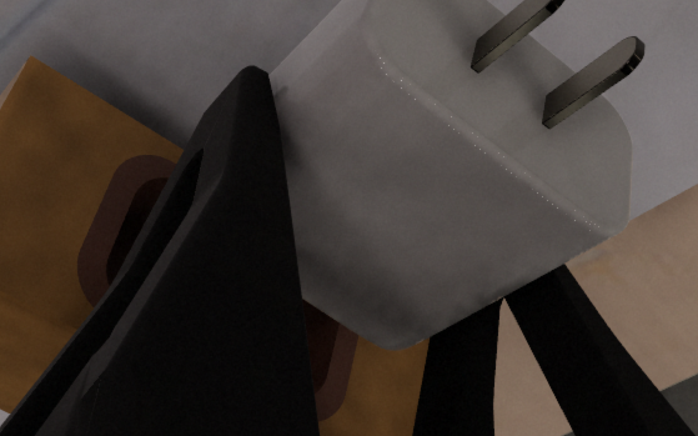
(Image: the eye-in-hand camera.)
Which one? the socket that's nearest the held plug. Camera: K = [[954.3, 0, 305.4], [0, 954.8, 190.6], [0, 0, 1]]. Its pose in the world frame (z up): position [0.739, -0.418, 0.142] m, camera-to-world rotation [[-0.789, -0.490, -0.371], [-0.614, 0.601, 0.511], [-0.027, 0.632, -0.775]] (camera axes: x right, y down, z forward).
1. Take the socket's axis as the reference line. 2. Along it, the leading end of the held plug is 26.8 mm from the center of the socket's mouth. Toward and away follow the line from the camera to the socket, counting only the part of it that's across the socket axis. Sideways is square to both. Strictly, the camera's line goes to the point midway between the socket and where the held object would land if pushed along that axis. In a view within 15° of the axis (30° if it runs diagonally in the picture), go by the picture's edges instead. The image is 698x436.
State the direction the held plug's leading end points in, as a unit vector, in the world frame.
[-0.05, 0.97, -0.24]
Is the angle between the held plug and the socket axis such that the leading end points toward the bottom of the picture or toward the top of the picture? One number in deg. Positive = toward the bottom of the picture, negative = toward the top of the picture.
5
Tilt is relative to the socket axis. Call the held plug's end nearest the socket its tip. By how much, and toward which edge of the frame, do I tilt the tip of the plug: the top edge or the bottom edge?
5° toward the top edge
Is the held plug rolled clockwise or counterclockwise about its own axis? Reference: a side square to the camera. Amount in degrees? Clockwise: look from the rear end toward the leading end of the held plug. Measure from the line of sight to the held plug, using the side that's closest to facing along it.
25 degrees counterclockwise
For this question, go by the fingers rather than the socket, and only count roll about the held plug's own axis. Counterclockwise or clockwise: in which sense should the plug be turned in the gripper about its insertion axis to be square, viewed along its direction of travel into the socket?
Counterclockwise
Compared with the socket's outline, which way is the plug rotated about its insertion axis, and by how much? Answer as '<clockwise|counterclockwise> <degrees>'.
clockwise 6
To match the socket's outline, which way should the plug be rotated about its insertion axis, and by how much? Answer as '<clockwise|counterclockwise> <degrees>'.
counterclockwise 6
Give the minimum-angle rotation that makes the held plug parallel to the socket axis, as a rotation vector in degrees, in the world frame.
[-4, -1, -3]
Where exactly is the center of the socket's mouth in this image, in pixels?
(233, 287)
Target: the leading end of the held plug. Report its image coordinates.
(314, 237)
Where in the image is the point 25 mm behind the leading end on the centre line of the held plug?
(405, 167)
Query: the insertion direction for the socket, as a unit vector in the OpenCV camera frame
[-0.58, 0.38, 0.72]
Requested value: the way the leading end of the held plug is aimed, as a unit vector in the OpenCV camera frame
[-0.55, 0.46, 0.70]
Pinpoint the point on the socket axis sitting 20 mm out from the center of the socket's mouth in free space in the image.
(292, 253)
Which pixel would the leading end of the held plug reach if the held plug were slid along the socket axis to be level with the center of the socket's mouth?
(232, 285)
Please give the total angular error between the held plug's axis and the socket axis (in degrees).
5
